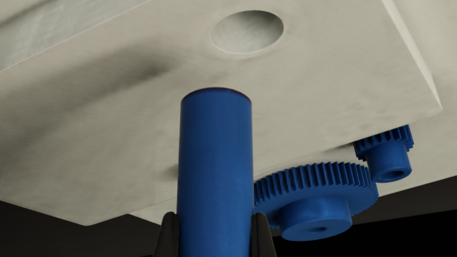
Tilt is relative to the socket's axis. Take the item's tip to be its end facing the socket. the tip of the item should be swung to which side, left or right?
left
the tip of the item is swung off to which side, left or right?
right
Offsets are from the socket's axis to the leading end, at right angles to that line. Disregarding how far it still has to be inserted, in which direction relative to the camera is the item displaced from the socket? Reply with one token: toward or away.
toward
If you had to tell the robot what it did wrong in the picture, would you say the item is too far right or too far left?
I'd say it's too far left.
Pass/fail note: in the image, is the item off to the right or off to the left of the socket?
Off to the left
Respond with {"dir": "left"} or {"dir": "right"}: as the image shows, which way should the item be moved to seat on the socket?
{"dir": "right"}
